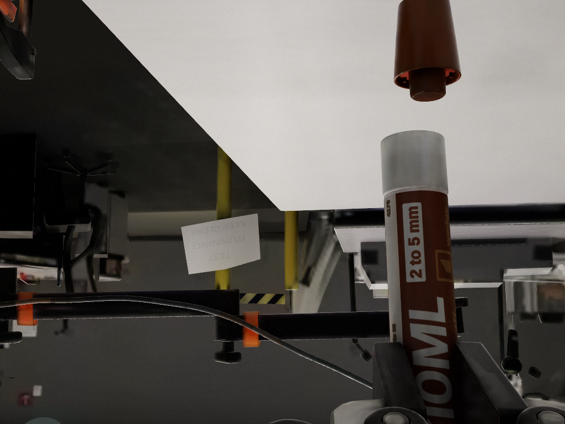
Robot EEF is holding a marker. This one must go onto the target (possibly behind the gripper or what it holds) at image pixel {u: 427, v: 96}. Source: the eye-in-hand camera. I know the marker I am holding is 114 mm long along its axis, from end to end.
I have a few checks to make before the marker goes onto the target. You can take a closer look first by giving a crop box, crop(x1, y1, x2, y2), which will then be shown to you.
crop(310, 40, 520, 250)
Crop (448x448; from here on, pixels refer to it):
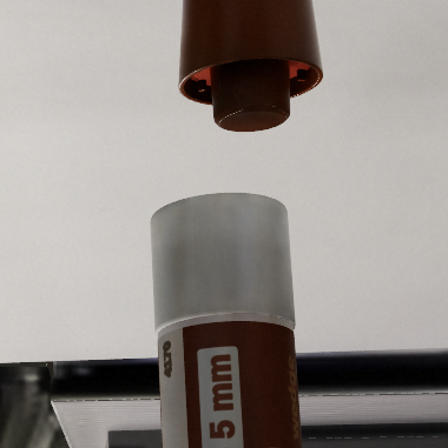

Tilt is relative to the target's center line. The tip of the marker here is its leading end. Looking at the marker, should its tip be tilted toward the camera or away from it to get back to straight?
toward

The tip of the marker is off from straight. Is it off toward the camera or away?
away

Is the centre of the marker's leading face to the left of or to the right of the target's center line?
left

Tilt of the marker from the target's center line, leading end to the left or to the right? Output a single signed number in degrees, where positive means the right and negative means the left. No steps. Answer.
-1

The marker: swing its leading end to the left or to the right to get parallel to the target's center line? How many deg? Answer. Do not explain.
1 deg right

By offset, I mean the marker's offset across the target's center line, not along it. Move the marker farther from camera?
Yes

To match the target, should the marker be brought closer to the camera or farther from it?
Farther

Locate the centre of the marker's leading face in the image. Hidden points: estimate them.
x=218, y=215

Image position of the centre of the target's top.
x=251, y=121

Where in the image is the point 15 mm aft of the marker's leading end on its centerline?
x=224, y=325

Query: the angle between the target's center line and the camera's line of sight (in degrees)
72

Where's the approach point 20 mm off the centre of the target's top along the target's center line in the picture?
x=258, y=267

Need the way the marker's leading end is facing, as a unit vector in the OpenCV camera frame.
[-0.01, -0.97, 0.24]

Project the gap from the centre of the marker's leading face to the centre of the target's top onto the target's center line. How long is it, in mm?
13.1 mm

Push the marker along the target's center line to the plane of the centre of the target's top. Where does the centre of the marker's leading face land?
x=214, y=120
